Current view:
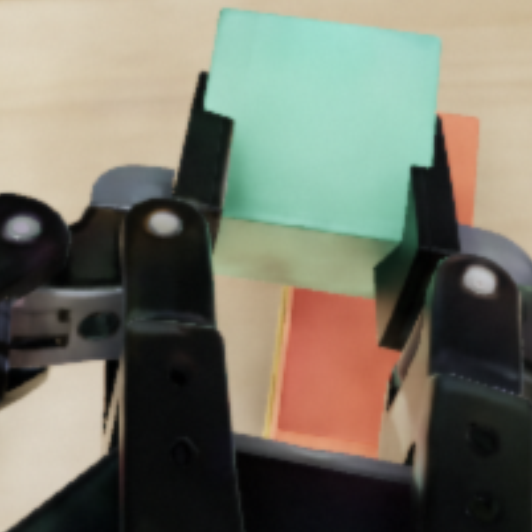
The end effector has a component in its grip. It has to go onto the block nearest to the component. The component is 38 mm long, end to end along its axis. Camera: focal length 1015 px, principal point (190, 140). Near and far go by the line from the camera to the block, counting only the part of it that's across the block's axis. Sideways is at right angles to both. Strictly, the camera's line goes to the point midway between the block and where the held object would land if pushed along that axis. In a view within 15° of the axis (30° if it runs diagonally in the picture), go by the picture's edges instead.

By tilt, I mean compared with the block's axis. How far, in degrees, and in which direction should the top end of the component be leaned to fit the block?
3° to the left

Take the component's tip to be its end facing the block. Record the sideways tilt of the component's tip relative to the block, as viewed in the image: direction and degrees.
Left, 3°

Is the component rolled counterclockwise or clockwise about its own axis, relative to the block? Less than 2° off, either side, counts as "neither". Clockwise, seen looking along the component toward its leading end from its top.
neither

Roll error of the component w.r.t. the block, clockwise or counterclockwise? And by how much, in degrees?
counterclockwise, 1°

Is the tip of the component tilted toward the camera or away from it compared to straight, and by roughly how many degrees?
Away from the camera, 3°

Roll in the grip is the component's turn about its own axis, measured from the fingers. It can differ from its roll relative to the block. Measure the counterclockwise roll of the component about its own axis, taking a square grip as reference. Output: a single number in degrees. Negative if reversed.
1

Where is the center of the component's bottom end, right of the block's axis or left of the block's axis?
left

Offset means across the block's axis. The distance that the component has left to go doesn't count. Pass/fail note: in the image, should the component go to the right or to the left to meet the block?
To the right
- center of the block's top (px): (385, 262)
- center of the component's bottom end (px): (292, 196)
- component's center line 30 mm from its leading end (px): (311, 140)
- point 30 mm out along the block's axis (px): (410, 211)
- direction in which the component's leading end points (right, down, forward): [-0.01, 0.36, 0.93]
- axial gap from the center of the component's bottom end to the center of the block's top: 26.7 mm
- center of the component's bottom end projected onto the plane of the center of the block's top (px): (283, 243)
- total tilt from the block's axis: 5°
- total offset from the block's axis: 22.2 mm
